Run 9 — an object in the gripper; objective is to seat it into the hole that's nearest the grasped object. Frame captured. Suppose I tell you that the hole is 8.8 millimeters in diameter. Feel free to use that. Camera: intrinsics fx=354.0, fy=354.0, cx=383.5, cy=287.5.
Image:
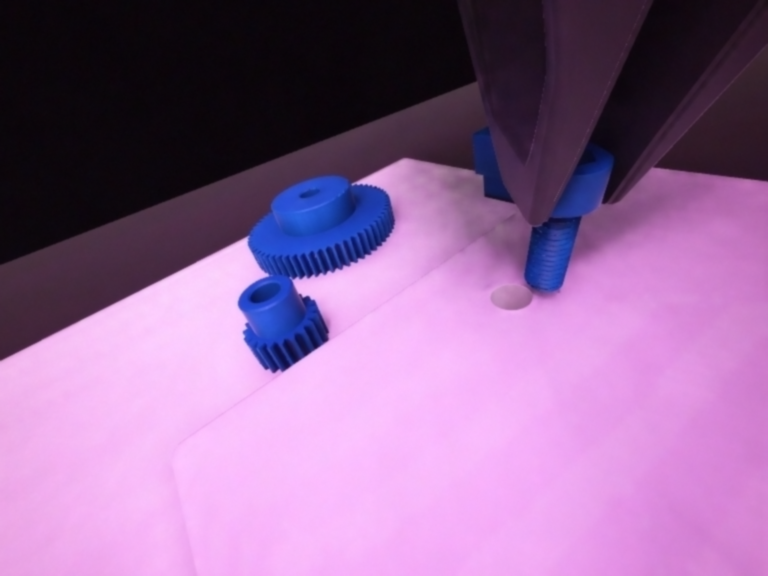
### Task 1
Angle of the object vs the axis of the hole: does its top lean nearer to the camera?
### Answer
Yes

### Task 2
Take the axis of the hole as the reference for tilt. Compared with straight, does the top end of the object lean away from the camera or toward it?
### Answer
toward

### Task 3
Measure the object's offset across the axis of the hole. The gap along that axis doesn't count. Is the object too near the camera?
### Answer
No

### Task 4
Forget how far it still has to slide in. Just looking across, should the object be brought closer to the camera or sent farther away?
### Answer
closer

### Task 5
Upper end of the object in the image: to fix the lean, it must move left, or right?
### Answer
left

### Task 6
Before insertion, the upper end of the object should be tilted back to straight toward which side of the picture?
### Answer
Left

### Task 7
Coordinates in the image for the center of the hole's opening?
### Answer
[511, 296]

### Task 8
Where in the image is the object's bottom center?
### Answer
[543, 279]

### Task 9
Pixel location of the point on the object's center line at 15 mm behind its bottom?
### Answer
[555, 222]

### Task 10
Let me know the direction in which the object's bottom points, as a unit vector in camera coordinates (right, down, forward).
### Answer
[0.15, 0.70, 0.70]

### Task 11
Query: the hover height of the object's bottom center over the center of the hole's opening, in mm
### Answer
3.4

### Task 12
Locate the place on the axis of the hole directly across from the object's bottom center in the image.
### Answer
[510, 284]

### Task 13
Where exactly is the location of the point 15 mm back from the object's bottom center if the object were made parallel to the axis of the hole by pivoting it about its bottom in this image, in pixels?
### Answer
[546, 218]

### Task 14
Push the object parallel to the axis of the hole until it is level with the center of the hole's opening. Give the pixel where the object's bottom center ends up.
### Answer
[542, 290]

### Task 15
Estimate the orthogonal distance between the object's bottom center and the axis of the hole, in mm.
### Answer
7.0
